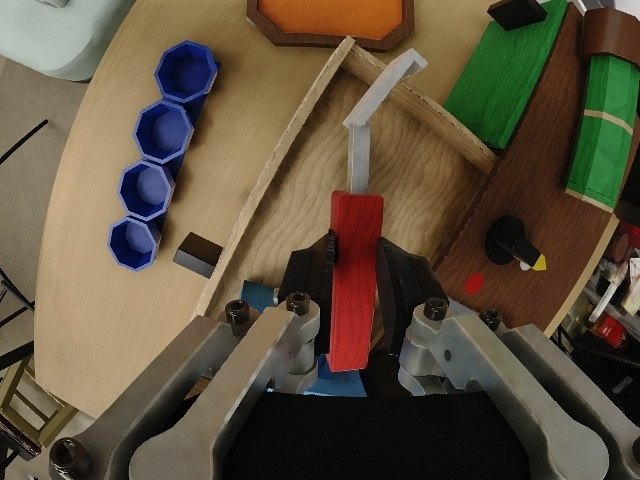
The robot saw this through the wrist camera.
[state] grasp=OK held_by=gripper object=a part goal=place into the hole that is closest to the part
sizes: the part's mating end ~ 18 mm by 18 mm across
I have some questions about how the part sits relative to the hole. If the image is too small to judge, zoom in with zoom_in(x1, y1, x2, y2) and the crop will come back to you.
zoom_in(220, 210, 460, 450)
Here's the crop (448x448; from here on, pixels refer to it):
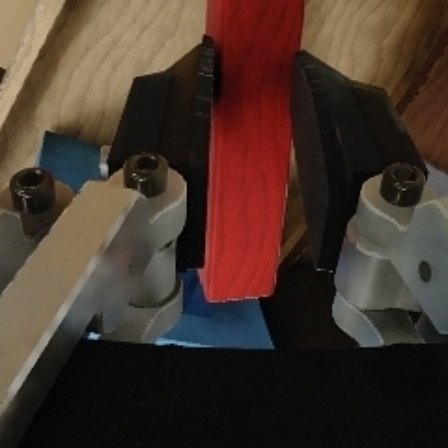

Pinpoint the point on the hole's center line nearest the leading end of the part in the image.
(185, 260)

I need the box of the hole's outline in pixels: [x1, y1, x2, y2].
[134, 254, 215, 319]

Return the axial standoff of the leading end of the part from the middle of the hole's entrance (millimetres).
9.7 mm

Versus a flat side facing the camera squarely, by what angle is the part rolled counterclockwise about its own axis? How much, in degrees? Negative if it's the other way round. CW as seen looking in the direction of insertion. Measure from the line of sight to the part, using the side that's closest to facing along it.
16

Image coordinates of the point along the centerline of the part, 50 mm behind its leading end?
(247, 107)

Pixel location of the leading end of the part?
(233, 281)

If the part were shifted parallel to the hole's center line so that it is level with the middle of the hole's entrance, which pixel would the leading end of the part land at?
(219, 306)

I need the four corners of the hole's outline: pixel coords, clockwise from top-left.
(134, 254), (202, 269), (215, 319), (139, 305)

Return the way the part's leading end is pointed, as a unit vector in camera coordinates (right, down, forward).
[-0.03, 0.96, 0.27]

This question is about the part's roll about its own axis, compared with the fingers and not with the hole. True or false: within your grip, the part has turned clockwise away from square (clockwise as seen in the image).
False

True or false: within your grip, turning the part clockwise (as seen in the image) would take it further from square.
False

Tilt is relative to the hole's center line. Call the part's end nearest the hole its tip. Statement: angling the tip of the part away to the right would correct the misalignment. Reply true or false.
false

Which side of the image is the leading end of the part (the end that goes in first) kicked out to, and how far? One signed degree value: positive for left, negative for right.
-19°

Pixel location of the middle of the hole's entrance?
(173, 286)

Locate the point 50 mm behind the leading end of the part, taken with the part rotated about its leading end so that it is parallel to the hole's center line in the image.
(317, 121)
